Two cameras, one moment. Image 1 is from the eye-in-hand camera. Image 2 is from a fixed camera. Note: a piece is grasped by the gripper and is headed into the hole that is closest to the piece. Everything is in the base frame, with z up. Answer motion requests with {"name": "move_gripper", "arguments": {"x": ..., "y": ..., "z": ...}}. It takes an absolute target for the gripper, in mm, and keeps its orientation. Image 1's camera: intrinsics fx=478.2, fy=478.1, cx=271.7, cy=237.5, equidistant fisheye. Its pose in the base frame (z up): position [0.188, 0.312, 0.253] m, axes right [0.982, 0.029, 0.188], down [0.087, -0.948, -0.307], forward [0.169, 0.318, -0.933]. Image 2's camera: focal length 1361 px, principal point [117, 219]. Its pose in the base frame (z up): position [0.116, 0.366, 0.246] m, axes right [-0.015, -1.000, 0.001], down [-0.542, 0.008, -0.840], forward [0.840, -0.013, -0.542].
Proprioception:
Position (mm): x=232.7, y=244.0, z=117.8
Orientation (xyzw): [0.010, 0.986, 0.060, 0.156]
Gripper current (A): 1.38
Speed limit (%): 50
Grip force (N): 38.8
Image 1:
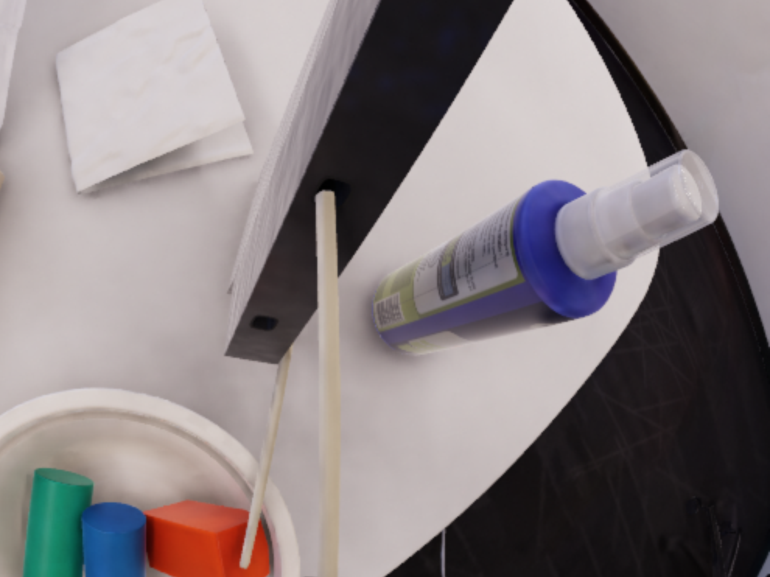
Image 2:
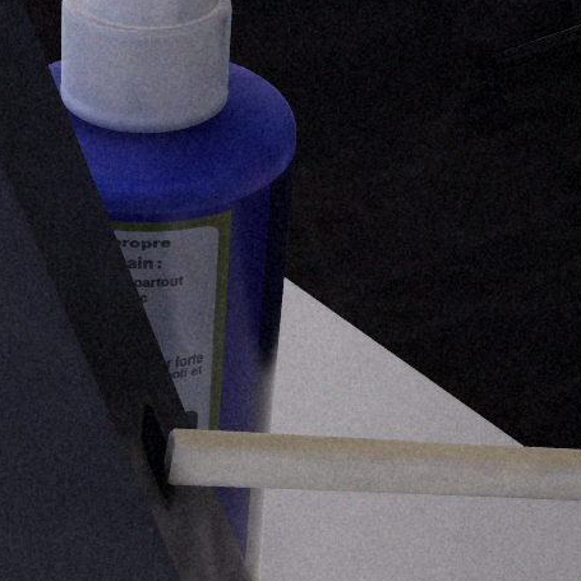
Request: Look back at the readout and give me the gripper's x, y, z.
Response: x=232.7, y=244.0, z=117.8
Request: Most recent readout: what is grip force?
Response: 38.8 N
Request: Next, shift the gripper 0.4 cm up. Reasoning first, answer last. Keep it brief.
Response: Now at x=232.7, y=244.0, z=117.8
Move by x=0.0, y=0.0, z=4.0
x: 232.7 + 0.0 = 232.7
y: 244.0 + 0.0 = 244.0
z: 117.8 + 4.0 = 121.8
=> {"name": "move_gripper", "arguments": {"x": 232.7, "y": 244.0, "z": 121.8}}
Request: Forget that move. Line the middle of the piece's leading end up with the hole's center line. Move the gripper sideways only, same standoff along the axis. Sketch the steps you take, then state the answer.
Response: Now at x=232.7, y=244.0, z=117.8
Move by x=2.5, y=-0.7, z=-1.1
x: 232.7 + 2.5 = 235.2
y: 244.0 - 0.7 = 243.3
z: 117.8 - 1.1 = 116.7
=> {"name": "move_gripper", "arguments": {"x": 235.2, "y": 243.3, "z": 116.7}}
